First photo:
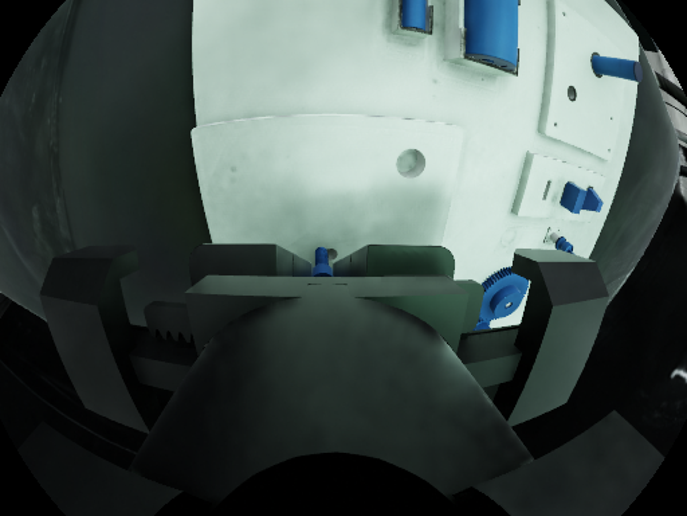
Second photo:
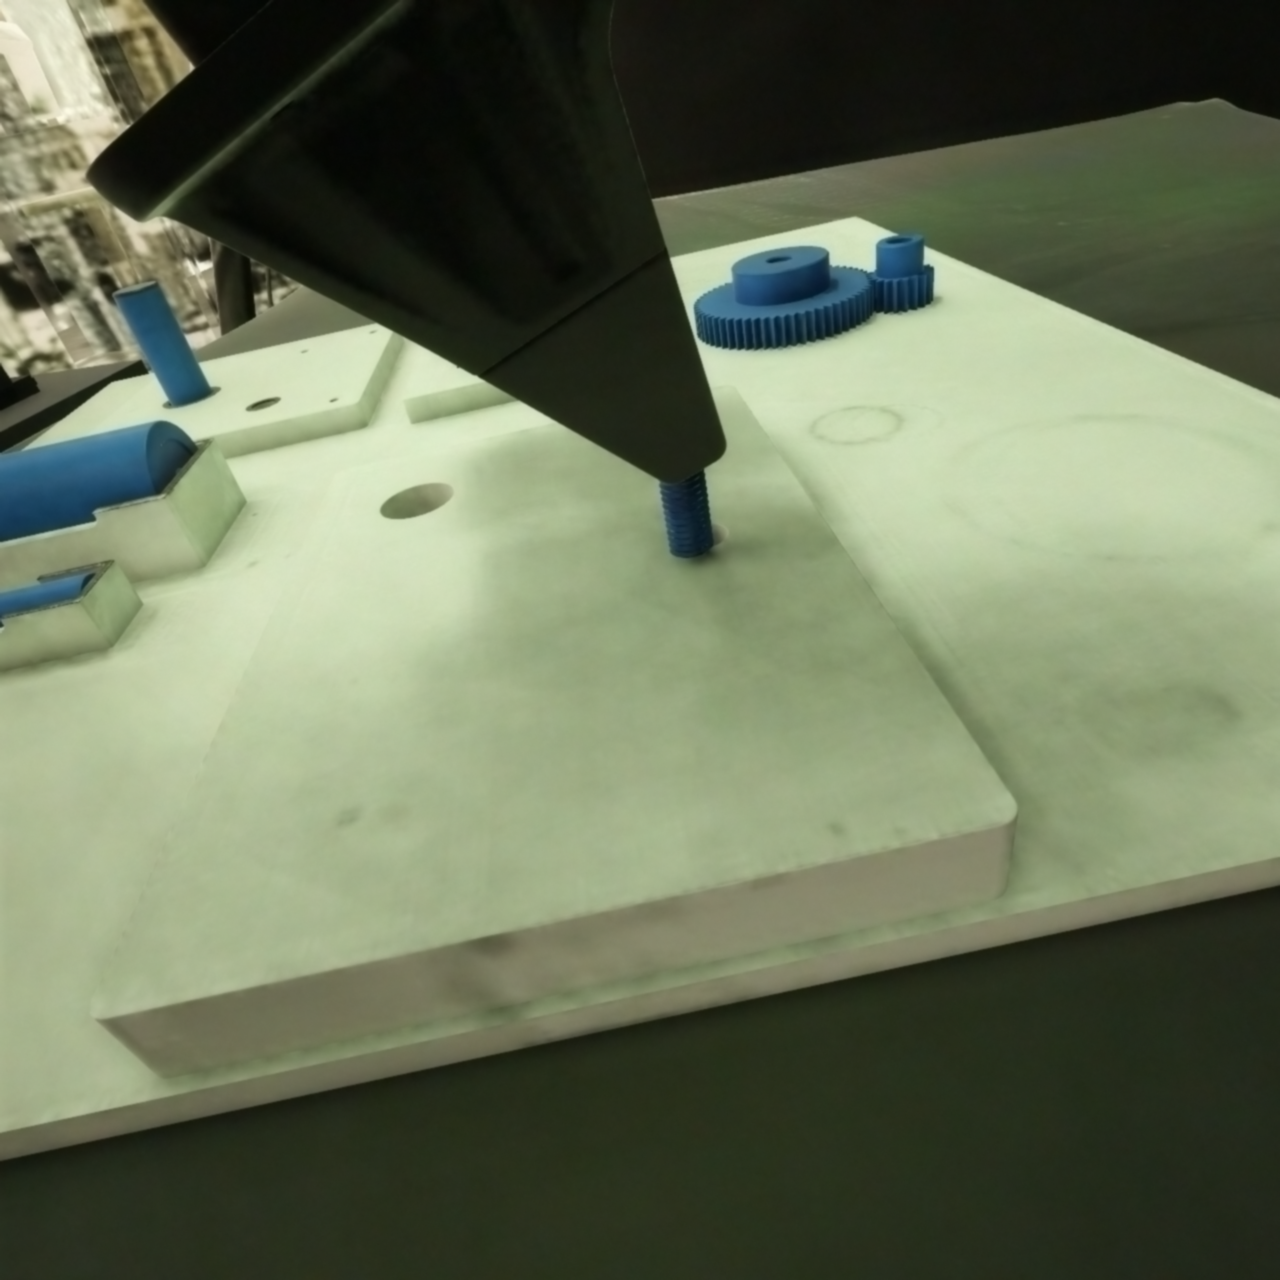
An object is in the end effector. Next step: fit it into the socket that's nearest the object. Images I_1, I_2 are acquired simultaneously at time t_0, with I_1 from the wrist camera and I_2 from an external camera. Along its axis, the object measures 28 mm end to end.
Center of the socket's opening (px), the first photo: (330, 254)
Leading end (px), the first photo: (321, 252)
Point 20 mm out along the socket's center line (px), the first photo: (332, 274)
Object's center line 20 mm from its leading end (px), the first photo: (322, 272)
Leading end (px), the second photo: (691, 546)
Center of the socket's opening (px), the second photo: (703, 535)
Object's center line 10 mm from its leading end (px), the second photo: (684, 495)
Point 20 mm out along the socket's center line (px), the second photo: (688, 432)
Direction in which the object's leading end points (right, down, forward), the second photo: [0.16, 0.80, 0.58]
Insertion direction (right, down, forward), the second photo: [0.18, 0.79, 0.58]
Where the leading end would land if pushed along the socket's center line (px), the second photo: (692, 553)
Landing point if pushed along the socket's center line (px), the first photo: (321, 250)
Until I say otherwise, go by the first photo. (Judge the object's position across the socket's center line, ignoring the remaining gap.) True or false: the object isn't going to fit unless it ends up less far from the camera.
False
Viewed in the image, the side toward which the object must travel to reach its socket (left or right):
Right
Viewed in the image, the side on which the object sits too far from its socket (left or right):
Left
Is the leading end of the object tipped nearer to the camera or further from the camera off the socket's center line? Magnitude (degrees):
Nearer, 1°
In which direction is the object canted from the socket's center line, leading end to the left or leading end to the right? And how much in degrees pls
0°
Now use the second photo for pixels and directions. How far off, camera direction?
6.0 mm too close to the camera.
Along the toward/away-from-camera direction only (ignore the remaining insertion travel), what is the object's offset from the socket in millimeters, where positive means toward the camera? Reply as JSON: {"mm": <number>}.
{"mm": 6.0}
